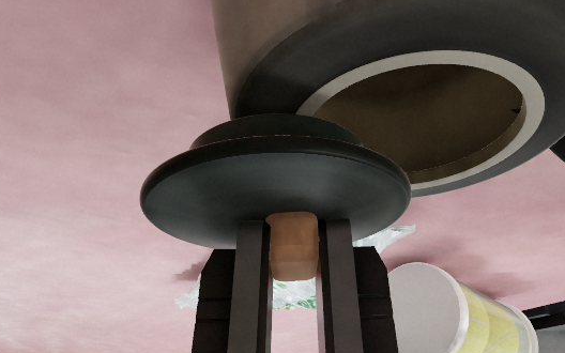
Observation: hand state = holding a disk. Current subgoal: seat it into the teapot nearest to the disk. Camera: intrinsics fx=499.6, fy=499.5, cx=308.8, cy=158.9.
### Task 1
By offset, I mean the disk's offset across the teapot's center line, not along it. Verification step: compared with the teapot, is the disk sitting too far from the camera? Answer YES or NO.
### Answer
YES

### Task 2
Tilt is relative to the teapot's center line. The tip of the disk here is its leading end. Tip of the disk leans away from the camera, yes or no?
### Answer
No

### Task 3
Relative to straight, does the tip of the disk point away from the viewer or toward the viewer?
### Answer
toward
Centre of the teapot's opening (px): [411, 136]
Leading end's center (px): [277, 161]
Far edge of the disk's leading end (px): [289, 196]
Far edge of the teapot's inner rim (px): [405, 185]
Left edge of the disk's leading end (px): [191, 169]
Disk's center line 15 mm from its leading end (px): [278, 220]
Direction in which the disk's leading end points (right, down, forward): [-0.05, -0.88, 0.47]
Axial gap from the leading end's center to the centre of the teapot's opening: 2 mm
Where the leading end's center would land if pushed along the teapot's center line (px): [277, 153]
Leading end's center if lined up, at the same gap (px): [413, 144]
